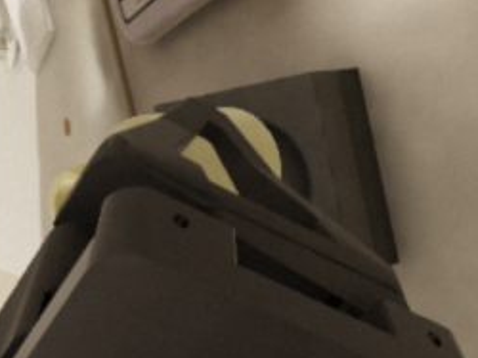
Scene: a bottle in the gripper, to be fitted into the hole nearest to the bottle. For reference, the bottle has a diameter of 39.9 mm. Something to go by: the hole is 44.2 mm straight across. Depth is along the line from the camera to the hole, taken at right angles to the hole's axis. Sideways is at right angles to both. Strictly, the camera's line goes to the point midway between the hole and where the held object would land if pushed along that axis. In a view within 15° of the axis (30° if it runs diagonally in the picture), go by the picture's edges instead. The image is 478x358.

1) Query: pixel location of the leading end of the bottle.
(234, 164)

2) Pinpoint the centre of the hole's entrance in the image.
(254, 181)

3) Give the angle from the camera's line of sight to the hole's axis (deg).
34°

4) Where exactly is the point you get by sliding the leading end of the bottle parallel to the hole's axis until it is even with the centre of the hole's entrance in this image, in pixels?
(243, 161)

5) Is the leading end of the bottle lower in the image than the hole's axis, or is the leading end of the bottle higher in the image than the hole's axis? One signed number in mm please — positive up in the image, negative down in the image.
8

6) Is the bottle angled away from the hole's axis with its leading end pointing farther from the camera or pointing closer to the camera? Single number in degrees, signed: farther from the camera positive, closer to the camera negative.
1
